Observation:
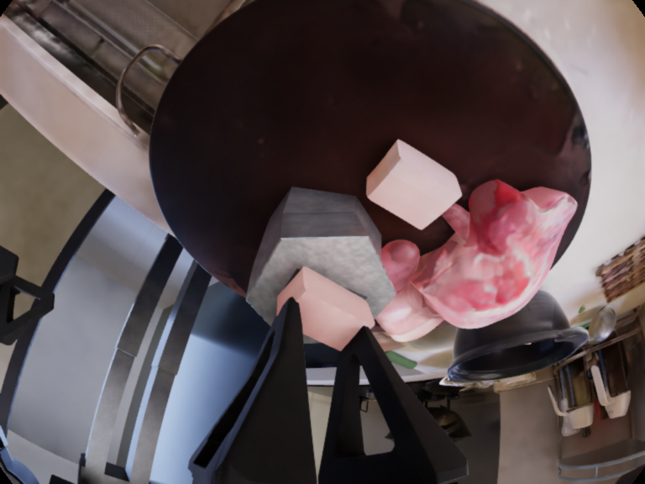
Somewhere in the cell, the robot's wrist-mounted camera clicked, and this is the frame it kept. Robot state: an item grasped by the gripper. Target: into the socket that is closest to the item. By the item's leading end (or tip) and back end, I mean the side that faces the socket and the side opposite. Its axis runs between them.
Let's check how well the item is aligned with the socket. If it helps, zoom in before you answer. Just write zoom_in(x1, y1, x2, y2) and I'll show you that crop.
zoom_in(230, 190, 390, 350)
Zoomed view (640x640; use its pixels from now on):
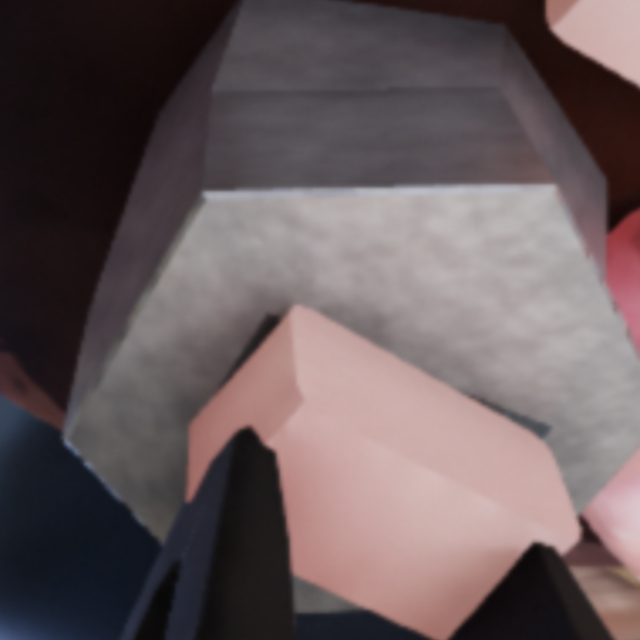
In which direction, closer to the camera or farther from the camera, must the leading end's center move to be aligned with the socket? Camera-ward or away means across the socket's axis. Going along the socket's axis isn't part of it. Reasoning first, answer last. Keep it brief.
Leading end at (374, 428), socket at (374, 433)
Gap along the axis ≈ 2.1 mm
Pushed straight in, it lands at (372, 417)
Its miss has a component of 16.1 px closer to the camera
Scale that way ≈ 6.33 px/mm
Offset = 16.1 / 6.33 = 2.5 mm
Final answer: farther
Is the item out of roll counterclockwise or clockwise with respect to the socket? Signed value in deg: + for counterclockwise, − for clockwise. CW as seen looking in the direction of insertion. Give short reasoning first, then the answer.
Across its leading end, its midline runs from (320, 481) to (431, 371)
Matched to the socket, that would run from (330, 486) to (421, 366)
So it's rolled about 8° clockwise
Final answer: -8
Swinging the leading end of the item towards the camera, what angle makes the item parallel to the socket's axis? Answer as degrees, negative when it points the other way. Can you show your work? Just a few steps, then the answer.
Leading end at (374, 428)
10 mm back along its center line: (384, 484)
If it were straight, that would be at (383, 483)
The difference has a component of 0.7 px farther from the camera
At about 6.53 px/mm, that's 0.7 / 6.53 = 0.1 mm
Its back end leans asin(0.1 / 10) = 1° that way, so its leading end points closer to the camera
Final answer: -1
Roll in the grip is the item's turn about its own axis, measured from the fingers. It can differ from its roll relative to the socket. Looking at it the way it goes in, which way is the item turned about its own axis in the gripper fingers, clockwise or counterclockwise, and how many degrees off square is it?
10° clockwise
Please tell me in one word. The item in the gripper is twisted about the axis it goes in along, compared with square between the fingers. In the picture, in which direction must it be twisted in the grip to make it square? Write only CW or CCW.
CCW
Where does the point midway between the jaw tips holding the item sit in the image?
(372, 506)
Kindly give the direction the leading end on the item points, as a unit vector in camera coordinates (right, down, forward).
[-0.11, -0.46, 0.88]
